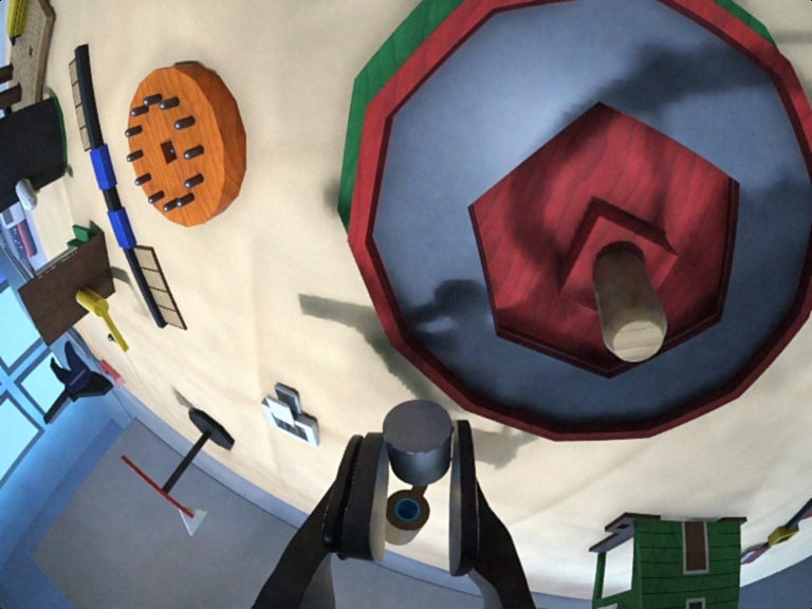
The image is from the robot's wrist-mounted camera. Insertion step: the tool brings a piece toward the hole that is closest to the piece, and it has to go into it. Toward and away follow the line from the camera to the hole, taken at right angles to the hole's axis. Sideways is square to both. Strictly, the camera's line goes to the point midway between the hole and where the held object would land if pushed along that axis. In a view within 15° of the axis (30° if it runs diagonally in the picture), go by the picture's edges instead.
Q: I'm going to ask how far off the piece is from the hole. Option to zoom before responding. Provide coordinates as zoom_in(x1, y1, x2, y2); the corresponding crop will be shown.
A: zoom_in(340, 430, 470, 560)
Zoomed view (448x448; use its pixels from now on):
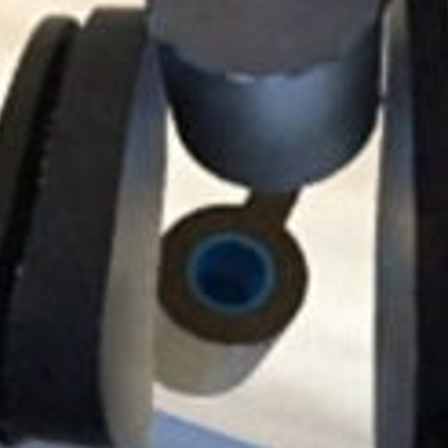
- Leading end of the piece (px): [284, 184]
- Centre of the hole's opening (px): [230, 273]
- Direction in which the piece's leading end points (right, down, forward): [0.08, 0.83, 0.54]
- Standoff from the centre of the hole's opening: 39.4 mm
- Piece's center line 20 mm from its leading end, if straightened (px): [321, 109]
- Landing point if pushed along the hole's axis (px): [233, 283]

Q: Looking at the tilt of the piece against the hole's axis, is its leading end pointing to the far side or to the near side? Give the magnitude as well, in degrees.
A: 1° to the near side

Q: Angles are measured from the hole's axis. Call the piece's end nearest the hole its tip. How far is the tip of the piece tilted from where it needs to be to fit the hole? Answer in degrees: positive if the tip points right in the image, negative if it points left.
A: +14°

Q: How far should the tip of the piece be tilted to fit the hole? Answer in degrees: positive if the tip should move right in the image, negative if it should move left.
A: -14°
